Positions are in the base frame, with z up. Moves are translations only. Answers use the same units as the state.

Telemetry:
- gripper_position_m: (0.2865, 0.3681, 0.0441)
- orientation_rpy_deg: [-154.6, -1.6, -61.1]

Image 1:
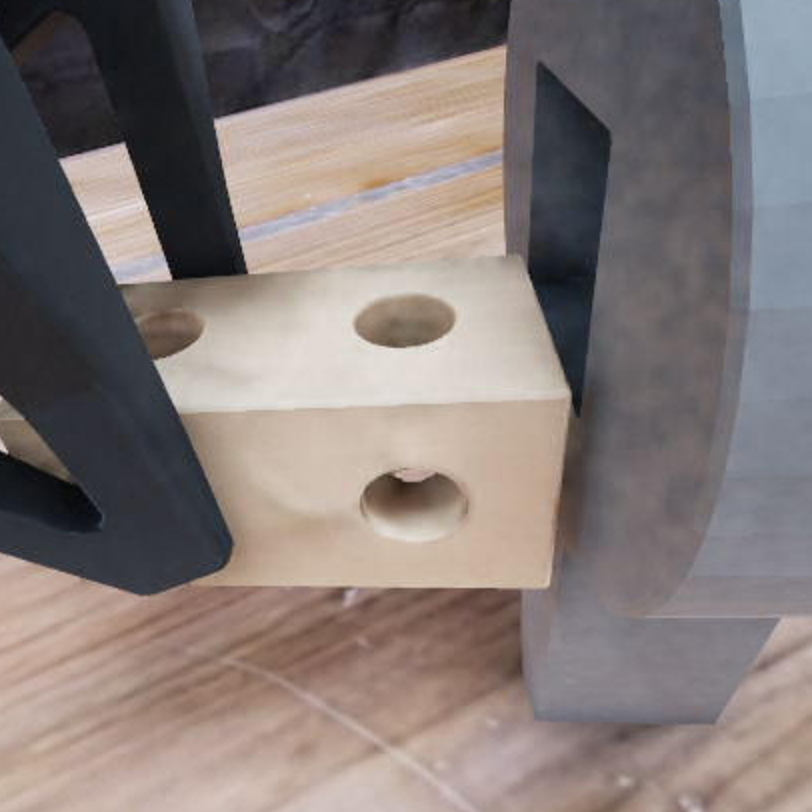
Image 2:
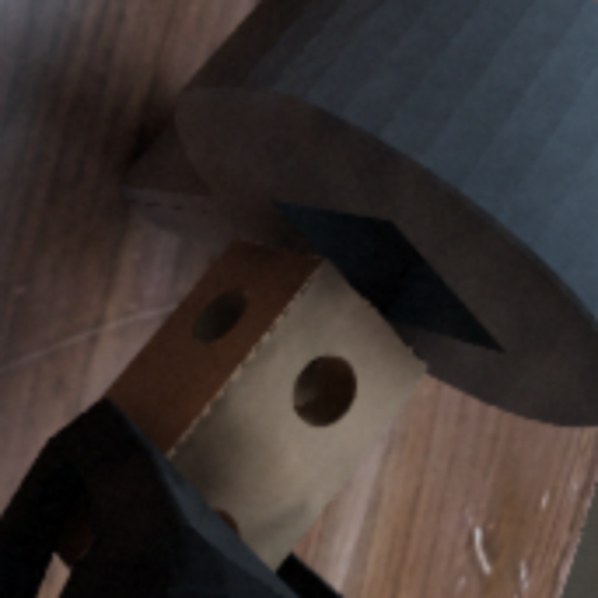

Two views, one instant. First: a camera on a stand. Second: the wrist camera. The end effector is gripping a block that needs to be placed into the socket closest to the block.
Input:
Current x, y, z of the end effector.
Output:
(0.2865, 0.3681, 0.0441)
